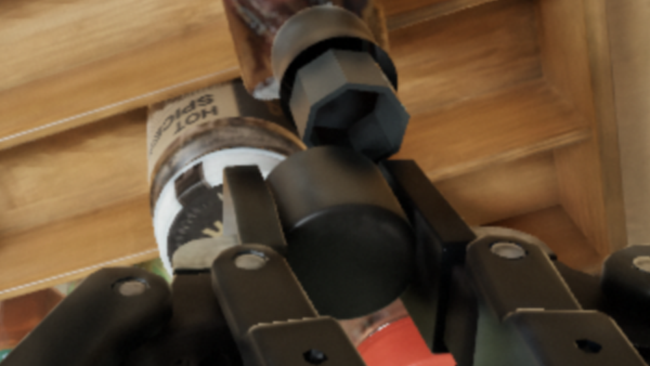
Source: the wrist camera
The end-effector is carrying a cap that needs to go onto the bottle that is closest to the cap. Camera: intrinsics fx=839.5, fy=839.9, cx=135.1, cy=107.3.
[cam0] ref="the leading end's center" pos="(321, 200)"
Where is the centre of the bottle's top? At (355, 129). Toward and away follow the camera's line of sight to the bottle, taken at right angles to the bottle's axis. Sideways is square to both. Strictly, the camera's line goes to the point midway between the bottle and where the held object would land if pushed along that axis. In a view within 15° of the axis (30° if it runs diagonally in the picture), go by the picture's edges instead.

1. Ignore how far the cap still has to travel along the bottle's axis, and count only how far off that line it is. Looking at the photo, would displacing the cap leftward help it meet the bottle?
No
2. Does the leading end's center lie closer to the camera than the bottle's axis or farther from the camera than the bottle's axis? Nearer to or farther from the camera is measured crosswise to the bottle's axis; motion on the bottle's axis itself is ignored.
Farther
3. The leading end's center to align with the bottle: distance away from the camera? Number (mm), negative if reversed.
-8.2
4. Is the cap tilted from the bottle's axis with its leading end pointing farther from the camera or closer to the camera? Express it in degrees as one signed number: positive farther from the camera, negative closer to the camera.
-1
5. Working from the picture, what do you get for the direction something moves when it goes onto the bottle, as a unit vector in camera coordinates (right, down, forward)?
[-0.01, -0.48, 0.88]
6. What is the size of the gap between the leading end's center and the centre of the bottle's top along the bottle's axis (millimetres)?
7.3 mm
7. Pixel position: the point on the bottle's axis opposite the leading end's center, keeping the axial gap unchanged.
(364, 148)
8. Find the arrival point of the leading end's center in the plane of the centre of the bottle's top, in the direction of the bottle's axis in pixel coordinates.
(314, 180)
